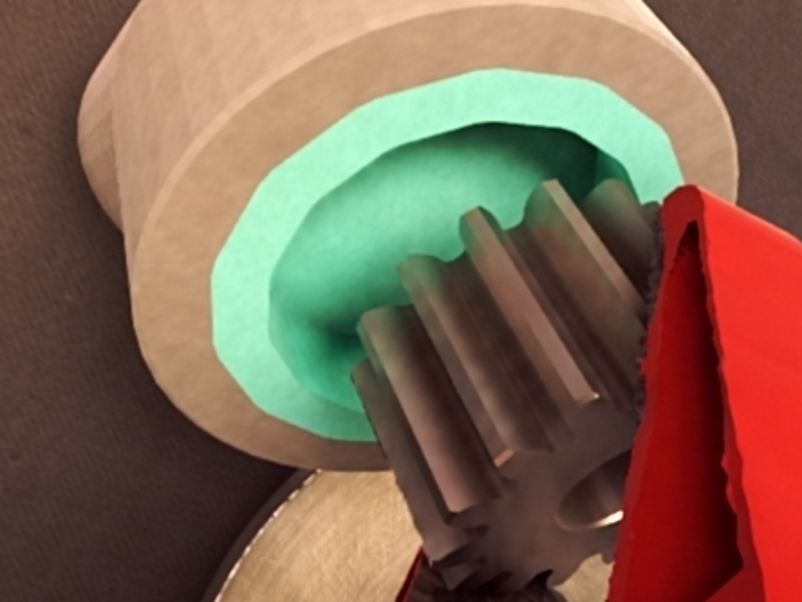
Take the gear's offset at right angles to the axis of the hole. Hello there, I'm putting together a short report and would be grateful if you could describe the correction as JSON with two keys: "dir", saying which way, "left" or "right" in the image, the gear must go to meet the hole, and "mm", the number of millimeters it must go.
{"dir": "left", "mm": 4.3}
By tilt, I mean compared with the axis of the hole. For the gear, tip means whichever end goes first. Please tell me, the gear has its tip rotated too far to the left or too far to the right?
Too far to the left.
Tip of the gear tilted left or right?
Left
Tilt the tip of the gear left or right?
Right
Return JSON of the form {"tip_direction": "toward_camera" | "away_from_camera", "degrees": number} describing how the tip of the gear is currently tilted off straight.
{"tip_direction": "toward_camera", "degrees": 4}
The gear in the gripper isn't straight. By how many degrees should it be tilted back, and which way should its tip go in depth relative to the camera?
4°, tip away from the camera
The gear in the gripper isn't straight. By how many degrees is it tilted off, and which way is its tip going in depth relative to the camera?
4°, tip toward the camera
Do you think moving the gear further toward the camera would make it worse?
No
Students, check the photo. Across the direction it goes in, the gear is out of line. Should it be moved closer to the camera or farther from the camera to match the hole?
Closer
